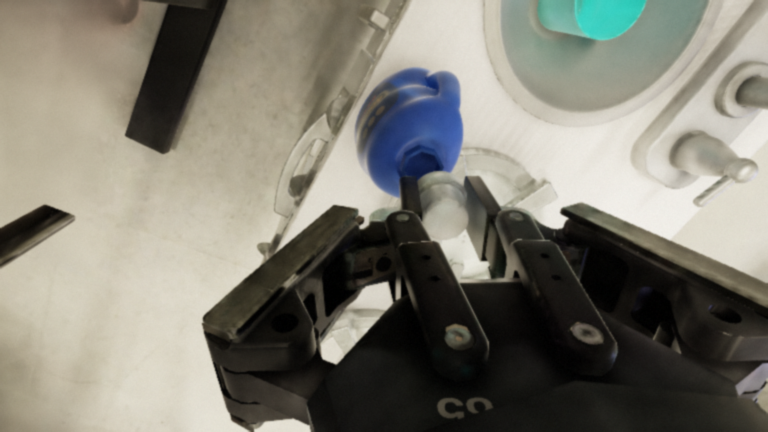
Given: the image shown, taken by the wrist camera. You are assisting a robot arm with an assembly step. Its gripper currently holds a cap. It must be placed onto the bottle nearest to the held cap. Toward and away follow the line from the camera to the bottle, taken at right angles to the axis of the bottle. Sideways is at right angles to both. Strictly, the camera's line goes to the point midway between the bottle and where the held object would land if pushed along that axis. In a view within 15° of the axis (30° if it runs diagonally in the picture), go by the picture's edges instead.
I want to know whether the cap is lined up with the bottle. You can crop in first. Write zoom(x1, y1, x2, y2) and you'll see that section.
zoom(360, 100, 510, 250)
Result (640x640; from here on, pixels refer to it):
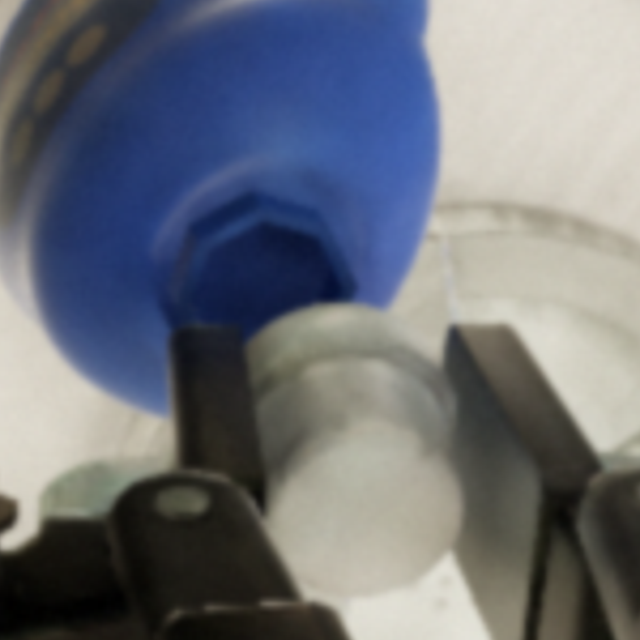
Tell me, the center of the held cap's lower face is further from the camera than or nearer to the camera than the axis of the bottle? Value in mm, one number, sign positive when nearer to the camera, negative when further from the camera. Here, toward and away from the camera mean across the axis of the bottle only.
-12.6
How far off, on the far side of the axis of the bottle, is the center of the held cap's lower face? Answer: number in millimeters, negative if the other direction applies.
12.6
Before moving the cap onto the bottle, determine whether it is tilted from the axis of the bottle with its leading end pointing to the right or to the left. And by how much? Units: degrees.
6 deg right
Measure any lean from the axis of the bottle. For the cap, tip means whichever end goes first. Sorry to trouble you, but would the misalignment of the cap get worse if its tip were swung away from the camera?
No
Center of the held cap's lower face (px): (331, 403)
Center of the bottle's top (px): (266, 297)
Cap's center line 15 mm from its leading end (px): (353, 474)
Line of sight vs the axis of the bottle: 22 deg
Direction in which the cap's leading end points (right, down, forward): [-0.02, -0.52, 0.85]
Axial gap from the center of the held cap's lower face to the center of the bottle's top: 4.6 mm
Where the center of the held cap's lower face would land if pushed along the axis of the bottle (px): (322, 387)
